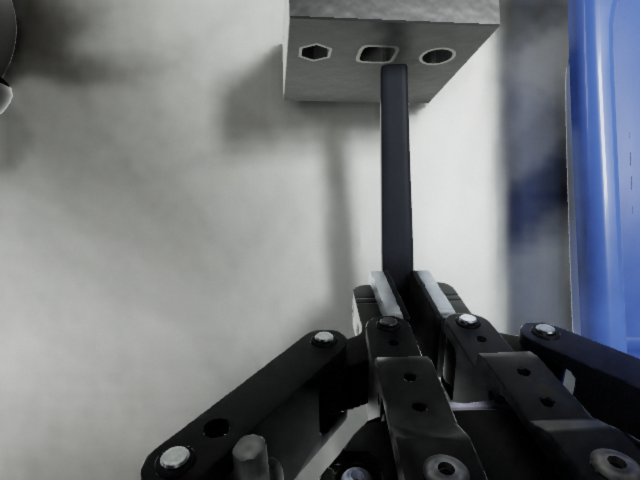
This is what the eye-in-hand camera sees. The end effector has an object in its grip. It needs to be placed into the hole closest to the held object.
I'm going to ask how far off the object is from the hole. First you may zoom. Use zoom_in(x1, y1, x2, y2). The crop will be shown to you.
zoom_in(360, 20, 500, 160)
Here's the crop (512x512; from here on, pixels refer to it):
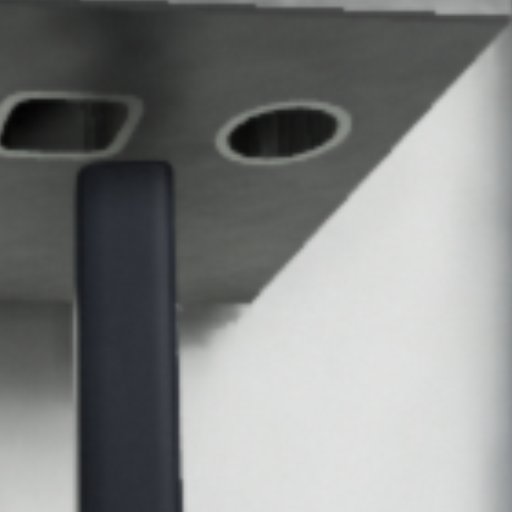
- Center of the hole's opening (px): (62, 126)
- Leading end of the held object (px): (122, 174)
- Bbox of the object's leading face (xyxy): [70, 156, 176, 191]
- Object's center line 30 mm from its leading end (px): (128, 470)
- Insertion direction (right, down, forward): [-0.02, -1.00, 0.07]
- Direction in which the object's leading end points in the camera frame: [-0.02, -1.00, -0.01]
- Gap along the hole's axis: 3.7 mm
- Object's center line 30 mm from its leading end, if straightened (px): (131, 464)
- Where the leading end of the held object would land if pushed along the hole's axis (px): (120, 139)
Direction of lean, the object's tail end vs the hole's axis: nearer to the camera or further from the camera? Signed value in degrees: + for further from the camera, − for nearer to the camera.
5
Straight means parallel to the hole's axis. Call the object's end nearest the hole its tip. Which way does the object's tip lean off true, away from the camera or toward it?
Toward
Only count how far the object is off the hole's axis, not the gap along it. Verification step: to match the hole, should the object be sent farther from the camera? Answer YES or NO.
NO
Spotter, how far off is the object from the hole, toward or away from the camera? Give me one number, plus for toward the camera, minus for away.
-3.9 mm
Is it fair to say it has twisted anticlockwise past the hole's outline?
Yes
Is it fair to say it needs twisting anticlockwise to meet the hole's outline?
No
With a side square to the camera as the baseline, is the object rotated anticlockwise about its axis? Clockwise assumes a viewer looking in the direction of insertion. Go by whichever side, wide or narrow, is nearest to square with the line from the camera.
No
